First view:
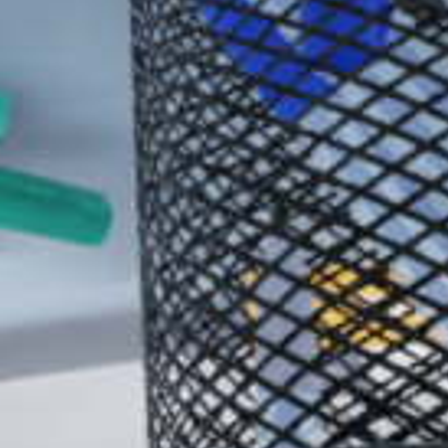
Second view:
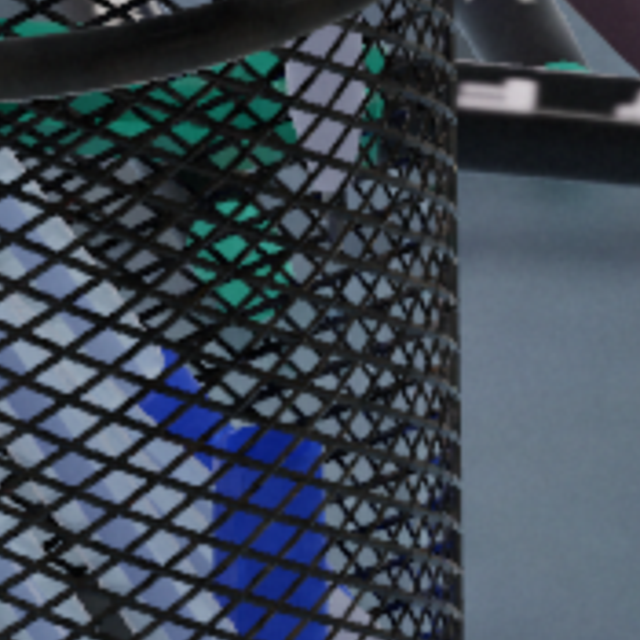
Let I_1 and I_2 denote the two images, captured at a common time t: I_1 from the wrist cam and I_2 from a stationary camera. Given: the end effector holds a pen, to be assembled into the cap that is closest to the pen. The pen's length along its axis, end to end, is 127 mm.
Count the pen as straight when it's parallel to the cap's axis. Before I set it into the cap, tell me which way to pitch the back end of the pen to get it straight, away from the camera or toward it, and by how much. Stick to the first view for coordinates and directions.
Toward the camera by 3°
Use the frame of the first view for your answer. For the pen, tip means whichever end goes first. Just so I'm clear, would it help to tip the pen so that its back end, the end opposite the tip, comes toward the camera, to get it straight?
Yes
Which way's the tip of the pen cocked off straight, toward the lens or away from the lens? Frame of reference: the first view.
Toward
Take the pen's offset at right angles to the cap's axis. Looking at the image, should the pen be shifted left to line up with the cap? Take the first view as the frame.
No
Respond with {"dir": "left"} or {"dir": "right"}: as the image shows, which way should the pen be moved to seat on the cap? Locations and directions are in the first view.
{"dir": "right"}
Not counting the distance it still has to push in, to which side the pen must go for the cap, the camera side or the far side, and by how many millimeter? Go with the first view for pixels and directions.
To the far side, 0.8 mm.
